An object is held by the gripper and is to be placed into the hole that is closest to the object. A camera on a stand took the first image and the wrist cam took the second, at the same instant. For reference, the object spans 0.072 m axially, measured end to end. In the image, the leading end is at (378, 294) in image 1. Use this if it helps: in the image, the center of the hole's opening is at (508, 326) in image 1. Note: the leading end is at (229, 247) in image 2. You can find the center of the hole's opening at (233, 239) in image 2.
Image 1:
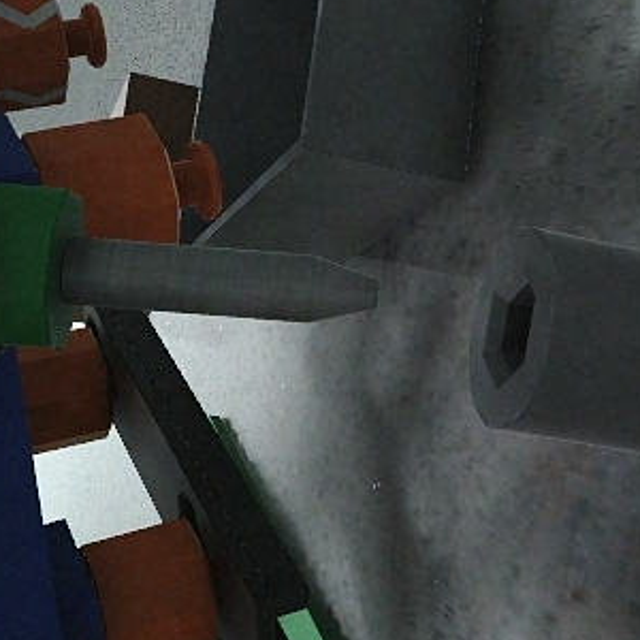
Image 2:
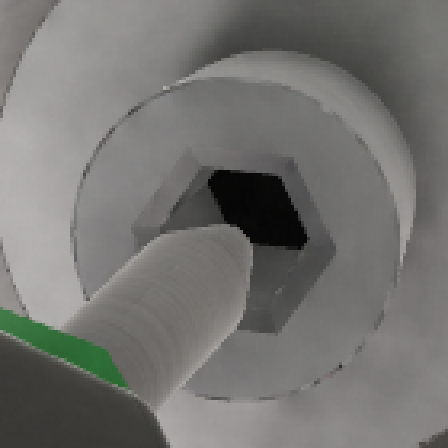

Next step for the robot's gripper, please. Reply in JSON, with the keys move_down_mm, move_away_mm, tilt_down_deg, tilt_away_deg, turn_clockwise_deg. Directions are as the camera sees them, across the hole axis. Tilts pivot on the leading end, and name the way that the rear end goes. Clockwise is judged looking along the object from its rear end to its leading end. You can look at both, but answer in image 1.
{"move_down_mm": 0.8, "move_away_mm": 1.8, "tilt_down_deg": -6, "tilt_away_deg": -19, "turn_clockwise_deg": 0}
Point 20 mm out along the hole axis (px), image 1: (331, 293)
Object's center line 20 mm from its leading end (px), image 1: (184, 279)
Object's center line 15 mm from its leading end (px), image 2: (140, 337)
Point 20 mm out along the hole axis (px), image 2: (201, 280)
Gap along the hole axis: 15 mm
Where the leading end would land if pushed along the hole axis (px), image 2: (252, 218)
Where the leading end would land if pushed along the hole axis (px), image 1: (515, 320)
